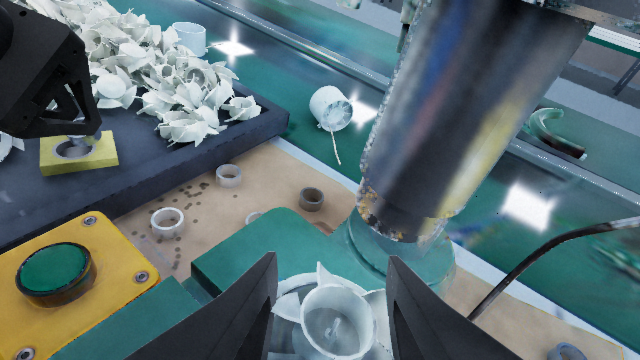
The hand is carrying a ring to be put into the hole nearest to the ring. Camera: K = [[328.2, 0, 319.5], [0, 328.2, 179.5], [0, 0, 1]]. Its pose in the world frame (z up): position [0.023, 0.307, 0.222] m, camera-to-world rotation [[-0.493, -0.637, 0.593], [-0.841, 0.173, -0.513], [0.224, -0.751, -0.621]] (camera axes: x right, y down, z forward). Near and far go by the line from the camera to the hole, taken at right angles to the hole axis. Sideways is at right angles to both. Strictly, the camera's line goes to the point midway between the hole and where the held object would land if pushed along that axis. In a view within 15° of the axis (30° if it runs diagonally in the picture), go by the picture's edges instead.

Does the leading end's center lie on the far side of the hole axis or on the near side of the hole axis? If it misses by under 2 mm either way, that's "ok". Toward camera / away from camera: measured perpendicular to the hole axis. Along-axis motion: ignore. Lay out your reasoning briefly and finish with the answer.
Leading end at (86, 136), hole at (74, 148)
Gap along the axis ≈ 6.1 mm
Pushed straight in, it lands at (87, 142)
Its miss has a component of 4.3 px to the far side
Scale that way ≈ 0.69 px/mm
Offset = 4.3 / 0.69 = 6.2 mm
=> far side
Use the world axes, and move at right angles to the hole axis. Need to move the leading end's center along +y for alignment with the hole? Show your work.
Move right ≈ -10.2 mm, along [0.08, -1.00, 0.00]
Move to the far side ≈ -6.2 mm, along [1.00, 0.08, 0.00]
y: -10.2 × -1.0 + -6.2 × 0.08 = 9.7 mm
=> yes
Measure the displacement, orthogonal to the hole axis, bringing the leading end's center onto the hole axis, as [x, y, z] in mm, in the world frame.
[-7.0, 9.6, 0.0]
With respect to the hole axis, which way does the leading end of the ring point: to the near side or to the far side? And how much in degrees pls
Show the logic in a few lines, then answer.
If it were straight, the ring would be seen about 57° from end-on
It's seen about 49° from end-on
Its tail end leans 57 - 49 = 8° to the near side, so its leading end points to the far side
=> far side, 8 degrees
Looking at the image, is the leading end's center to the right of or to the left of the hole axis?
right
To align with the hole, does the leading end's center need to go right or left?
left
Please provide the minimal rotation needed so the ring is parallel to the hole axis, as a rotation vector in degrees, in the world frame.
[11, 10, 0]
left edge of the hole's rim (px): (55, 151)
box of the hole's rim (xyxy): [55, 139, 92, 157]
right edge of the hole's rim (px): (92, 146)
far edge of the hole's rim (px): (72, 140)
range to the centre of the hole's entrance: 34.5 cm
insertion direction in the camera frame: [-0.22, 0.75, 0.62]
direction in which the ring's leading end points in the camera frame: [-0.14, 0.59, 0.80]
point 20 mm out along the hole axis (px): (68, 128)
